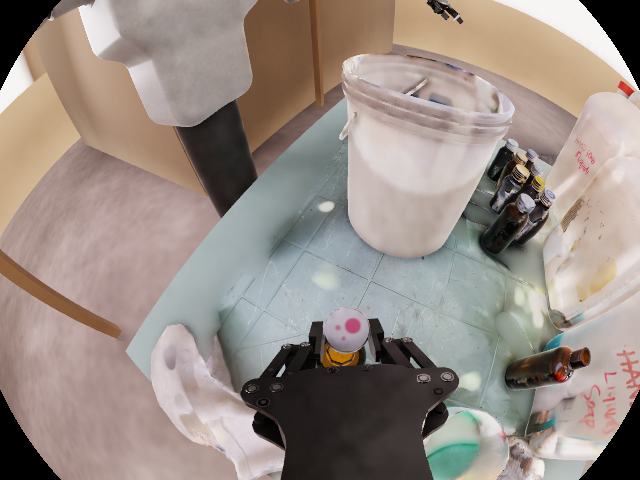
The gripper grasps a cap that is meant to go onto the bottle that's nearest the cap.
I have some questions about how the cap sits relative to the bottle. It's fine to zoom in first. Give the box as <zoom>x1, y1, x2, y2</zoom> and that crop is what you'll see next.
<zoom>300, 290, 400, 390</zoom>
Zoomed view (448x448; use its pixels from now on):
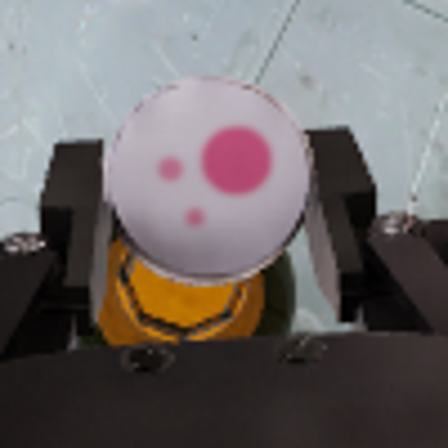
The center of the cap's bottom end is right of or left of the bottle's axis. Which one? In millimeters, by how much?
Right, 2 mm
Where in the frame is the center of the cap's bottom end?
(205,191)
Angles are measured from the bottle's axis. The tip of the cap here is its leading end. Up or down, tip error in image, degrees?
Up 6°
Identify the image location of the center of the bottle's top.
(185,272)
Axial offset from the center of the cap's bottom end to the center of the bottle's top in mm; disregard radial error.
Can't tell exactly from nearly end-on: probably 23 to 44 mm. A side view would help.
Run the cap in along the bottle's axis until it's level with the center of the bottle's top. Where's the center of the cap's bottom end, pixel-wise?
(194,232)
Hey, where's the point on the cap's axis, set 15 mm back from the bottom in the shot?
(208,179)
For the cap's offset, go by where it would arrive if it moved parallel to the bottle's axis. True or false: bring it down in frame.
True
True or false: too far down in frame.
False
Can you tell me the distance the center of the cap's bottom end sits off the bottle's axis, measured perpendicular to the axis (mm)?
8 mm
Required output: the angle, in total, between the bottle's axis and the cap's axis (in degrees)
6°
